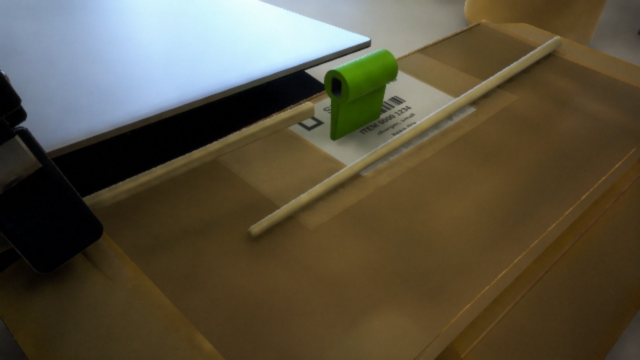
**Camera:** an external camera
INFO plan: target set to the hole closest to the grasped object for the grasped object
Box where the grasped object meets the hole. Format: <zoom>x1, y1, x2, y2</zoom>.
<zoom>250, 40, 380, 170</zoom>
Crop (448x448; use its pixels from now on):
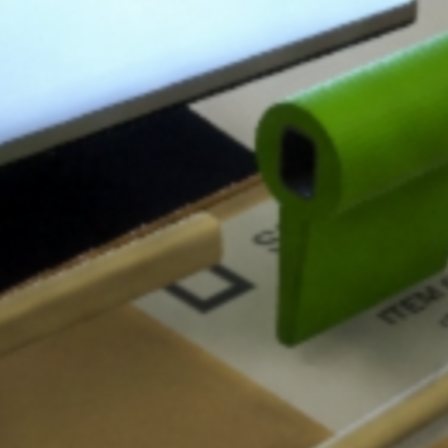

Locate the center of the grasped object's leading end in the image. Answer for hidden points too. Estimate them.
(214, 236)

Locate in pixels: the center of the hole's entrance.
(297, 162)

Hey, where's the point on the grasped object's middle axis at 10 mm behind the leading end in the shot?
(133, 270)

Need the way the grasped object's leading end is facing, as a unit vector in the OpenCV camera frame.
[0.82, -0.40, 0.41]

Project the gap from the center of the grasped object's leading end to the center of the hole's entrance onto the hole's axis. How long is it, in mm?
17.0 mm

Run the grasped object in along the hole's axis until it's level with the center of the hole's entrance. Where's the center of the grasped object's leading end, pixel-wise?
(328, 184)

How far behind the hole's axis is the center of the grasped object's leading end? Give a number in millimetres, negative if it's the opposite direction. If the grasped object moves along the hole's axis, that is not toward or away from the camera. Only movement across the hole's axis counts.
-3.2

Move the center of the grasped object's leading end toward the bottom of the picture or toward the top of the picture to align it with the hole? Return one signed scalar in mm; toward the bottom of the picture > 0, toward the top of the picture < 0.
-3.5

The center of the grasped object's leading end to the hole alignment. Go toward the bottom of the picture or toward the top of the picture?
up

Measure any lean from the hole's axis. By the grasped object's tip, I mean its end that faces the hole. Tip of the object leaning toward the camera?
Yes

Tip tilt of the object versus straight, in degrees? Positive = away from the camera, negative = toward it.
-10.1°
